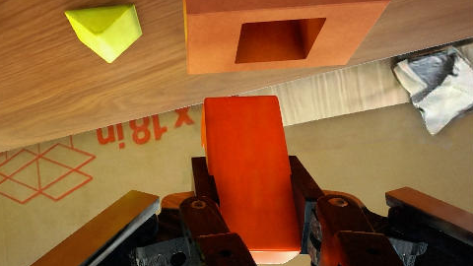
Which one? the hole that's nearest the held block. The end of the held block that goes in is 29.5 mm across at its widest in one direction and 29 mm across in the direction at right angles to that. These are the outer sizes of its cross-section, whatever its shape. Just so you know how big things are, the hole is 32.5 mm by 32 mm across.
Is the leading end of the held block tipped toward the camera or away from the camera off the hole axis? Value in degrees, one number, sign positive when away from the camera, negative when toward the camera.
6.1
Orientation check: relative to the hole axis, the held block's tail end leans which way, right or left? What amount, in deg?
0.6° right
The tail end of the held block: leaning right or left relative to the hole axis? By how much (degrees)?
0.6° right
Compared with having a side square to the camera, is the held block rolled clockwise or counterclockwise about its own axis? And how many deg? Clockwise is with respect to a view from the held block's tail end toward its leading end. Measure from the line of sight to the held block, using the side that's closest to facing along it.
10.2° clockwise
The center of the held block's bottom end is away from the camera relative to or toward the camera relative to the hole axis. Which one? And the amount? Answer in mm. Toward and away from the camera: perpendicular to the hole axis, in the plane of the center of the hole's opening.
6.8 mm away
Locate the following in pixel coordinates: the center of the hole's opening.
(276, 42)
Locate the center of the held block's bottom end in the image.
(236, 112)
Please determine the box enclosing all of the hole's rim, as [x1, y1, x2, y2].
[234, 17, 327, 63]
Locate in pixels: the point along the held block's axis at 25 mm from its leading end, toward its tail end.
(242, 167)
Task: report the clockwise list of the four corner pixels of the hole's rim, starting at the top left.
(242, 23), (327, 17), (305, 59), (234, 63)
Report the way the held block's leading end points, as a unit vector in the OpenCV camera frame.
[-0.01, -0.89, 0.46]
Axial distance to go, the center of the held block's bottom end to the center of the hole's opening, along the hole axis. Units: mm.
26.2 mm
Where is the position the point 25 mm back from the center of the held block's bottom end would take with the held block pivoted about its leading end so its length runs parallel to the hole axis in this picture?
(242, 169)
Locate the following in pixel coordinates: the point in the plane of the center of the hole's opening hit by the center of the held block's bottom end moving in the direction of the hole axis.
(230, 58)
